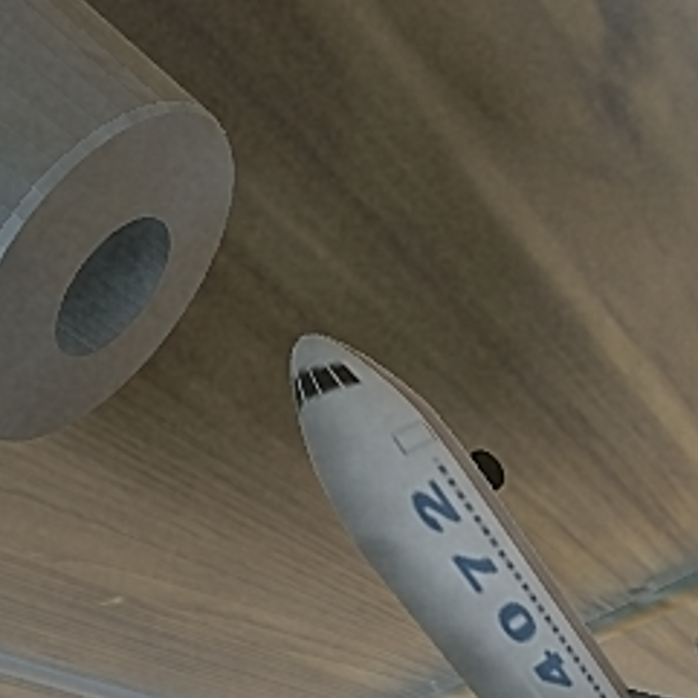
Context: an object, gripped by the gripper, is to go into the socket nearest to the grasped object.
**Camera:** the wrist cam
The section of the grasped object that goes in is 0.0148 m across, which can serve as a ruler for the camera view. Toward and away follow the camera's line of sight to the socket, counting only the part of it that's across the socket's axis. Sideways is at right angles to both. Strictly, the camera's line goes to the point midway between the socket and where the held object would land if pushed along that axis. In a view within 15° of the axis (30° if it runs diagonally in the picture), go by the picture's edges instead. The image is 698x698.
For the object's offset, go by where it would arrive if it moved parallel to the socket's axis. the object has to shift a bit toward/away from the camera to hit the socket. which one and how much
away, 2 mm
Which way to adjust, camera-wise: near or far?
Far.
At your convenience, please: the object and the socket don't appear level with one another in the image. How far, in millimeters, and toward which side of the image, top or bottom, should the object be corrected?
Toward the bottom, 8 mm
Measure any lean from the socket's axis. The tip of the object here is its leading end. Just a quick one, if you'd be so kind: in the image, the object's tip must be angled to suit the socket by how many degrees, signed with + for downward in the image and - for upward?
+21°
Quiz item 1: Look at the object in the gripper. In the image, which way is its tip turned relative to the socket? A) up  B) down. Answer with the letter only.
A
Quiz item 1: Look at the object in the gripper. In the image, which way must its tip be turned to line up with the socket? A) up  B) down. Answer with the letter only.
B
